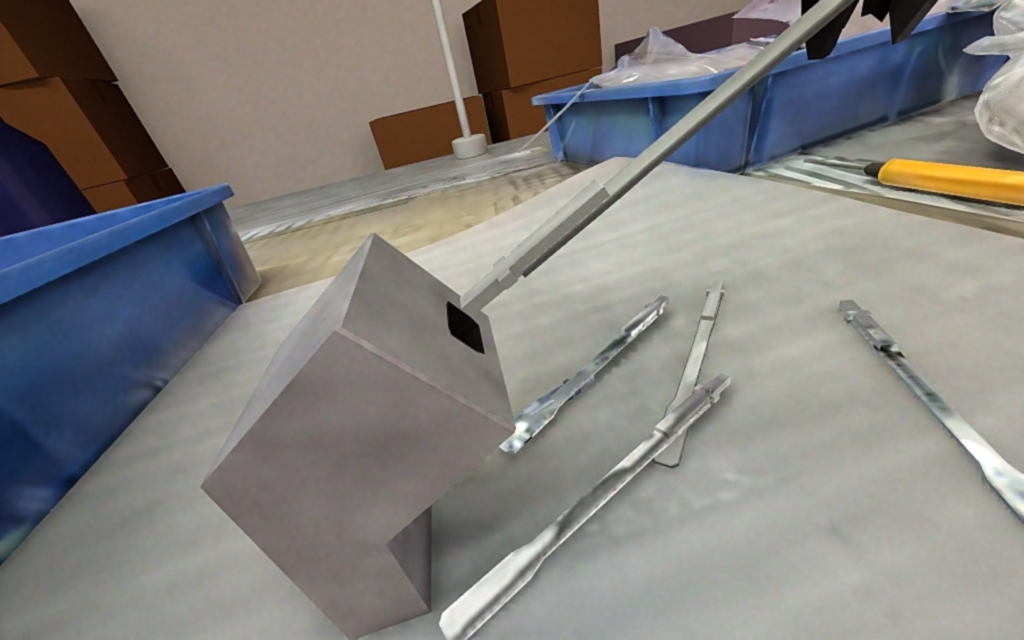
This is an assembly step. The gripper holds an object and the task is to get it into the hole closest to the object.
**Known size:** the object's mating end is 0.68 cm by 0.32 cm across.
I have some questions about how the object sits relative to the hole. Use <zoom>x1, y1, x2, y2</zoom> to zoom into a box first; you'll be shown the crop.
<zoom>360, 180, 580, 400</zoom>
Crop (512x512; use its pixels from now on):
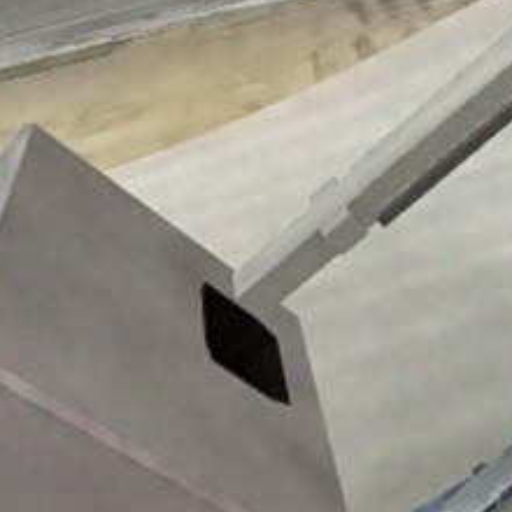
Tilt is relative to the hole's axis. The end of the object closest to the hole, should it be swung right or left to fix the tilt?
It should be swung right.
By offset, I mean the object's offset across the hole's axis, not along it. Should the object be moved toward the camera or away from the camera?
away from the camera
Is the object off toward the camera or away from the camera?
toward the camera
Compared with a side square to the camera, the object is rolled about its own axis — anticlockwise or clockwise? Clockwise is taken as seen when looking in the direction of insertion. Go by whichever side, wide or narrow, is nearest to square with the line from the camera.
Anticlockwise
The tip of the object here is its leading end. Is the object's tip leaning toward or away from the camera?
It's leaning toward the camera.
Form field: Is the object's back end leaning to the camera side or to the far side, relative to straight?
The back end leans 2° to the far side.
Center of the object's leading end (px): (246, 296)
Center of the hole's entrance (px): (244, 343)
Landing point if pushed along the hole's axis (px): (199, 344)
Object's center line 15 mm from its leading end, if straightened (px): (380, 158)
